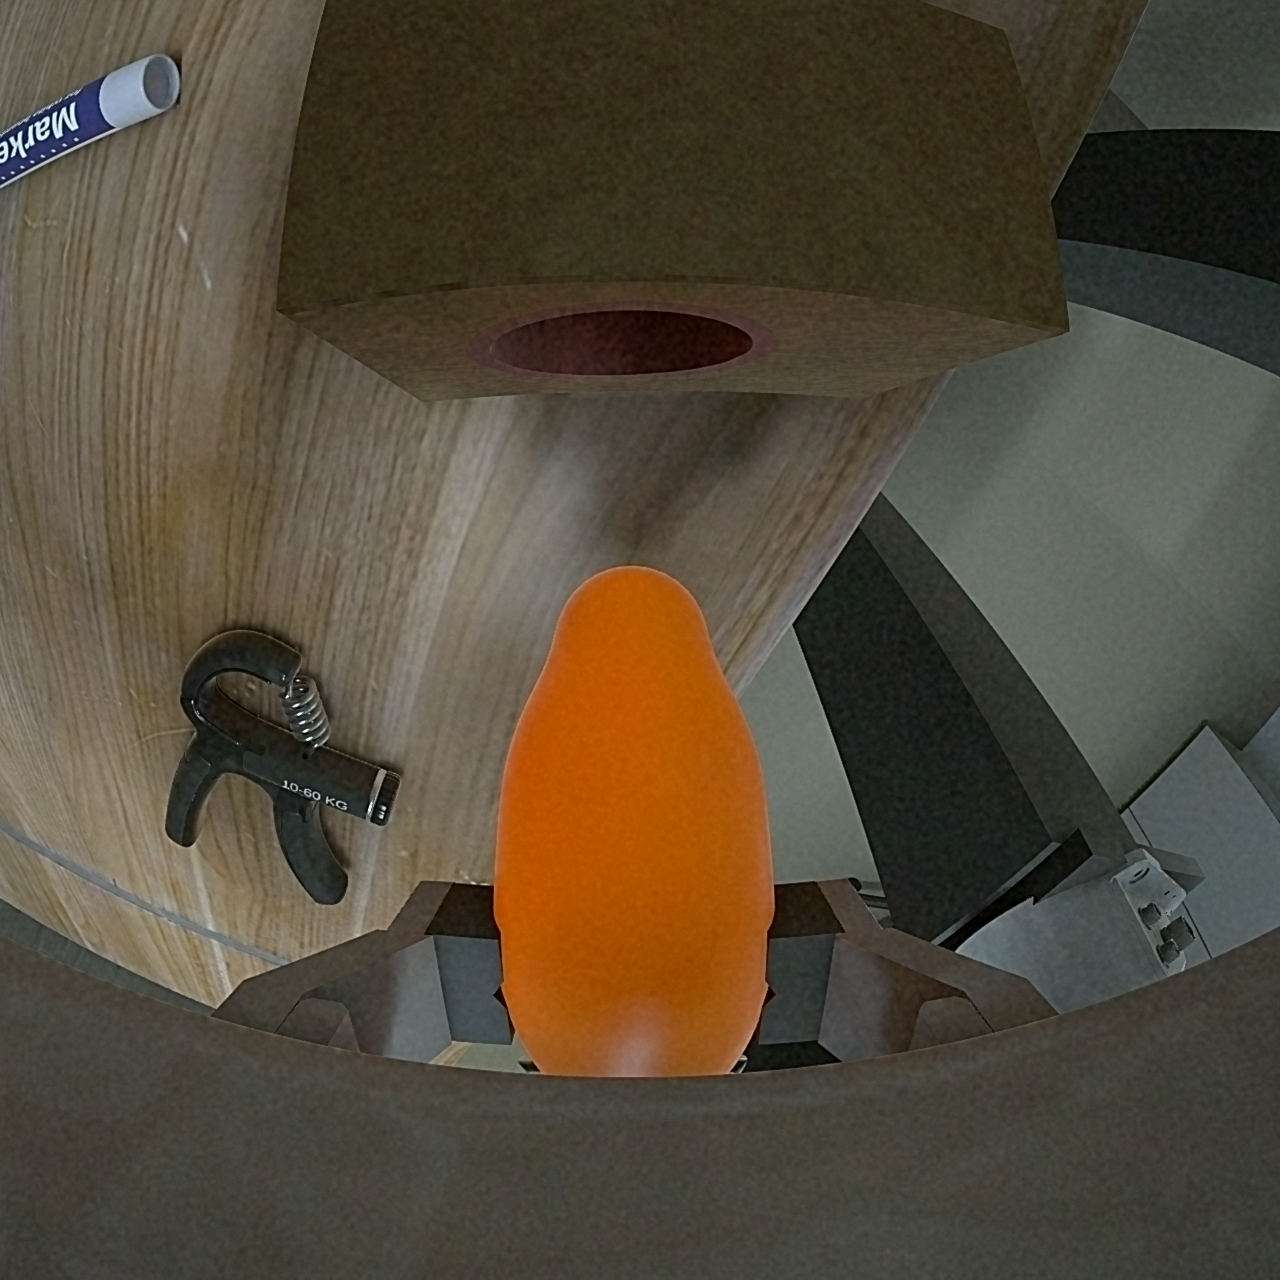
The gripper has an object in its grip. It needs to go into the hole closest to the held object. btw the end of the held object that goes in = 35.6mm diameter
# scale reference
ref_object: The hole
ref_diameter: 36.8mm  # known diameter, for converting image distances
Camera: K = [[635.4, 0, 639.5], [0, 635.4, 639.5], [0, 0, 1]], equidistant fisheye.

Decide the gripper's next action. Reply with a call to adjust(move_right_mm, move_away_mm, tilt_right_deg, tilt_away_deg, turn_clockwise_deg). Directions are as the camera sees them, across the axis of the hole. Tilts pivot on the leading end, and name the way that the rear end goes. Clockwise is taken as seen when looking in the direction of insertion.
adjust(-0.5, 0.4, 1, 23, 0)
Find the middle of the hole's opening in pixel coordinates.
(621, 348)
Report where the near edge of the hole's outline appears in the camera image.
(620, 310)
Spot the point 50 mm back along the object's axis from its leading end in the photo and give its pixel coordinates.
(634, 930)
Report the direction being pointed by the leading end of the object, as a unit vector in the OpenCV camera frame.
[-0.01, -0.98, 0.19]
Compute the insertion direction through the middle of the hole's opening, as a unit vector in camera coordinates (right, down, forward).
[-0.03, -0.98, -0.21]
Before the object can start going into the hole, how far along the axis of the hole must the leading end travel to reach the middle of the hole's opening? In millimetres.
31.7 mm
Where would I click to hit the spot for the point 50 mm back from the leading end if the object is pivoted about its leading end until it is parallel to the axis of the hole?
(640, 877)
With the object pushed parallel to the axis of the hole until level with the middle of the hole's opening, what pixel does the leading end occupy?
(625, 348)
